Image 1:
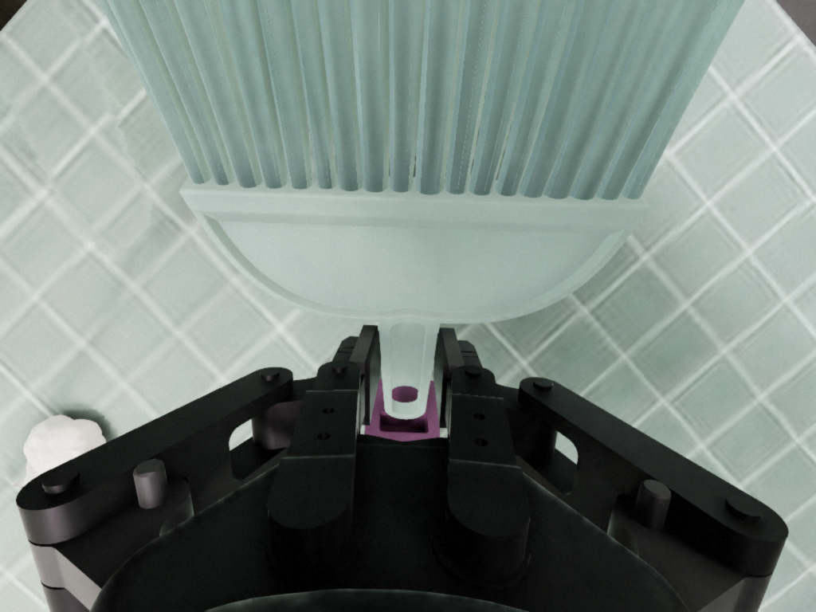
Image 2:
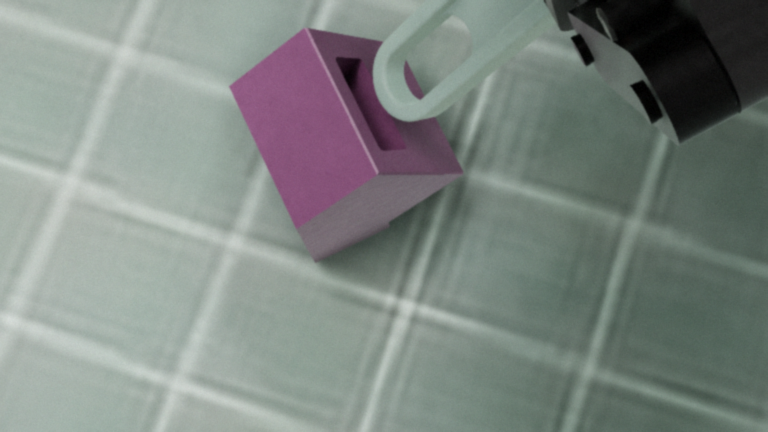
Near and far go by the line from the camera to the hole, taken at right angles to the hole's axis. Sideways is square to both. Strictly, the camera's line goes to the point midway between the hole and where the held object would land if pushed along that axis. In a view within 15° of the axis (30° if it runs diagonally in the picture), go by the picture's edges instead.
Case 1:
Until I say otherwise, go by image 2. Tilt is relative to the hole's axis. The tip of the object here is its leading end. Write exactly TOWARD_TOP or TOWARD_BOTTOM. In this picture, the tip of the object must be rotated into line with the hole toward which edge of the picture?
TOWARD_TOP
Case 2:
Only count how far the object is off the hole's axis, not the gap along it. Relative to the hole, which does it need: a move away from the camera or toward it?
toward
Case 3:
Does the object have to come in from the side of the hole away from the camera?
Yes
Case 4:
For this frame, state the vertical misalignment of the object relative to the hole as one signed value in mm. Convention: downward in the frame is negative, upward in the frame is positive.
-1.2 mm
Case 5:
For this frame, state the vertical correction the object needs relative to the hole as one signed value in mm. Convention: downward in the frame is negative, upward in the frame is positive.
+1.2 mm
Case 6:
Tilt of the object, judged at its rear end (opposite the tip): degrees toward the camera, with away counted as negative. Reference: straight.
11°
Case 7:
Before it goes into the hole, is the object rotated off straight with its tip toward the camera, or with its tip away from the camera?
It's rotated with its tip away from the camera.
